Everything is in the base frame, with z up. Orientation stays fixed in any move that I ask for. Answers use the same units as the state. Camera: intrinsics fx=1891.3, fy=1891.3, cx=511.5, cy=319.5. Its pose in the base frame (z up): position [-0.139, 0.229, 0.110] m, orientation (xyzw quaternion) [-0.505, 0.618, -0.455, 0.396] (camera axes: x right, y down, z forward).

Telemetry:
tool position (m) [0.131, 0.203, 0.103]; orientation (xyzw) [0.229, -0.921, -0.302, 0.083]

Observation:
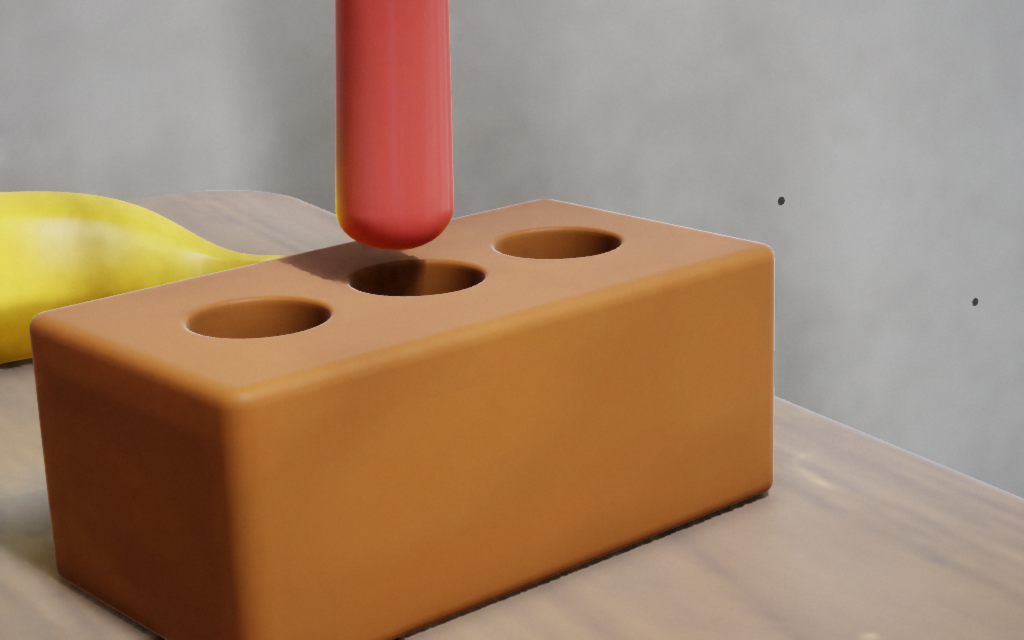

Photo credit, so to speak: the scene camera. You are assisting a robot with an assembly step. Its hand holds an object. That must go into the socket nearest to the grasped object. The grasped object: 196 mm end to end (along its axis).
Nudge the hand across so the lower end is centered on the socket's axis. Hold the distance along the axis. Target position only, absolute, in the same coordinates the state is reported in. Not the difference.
[0.130, 0.200, 0.103]
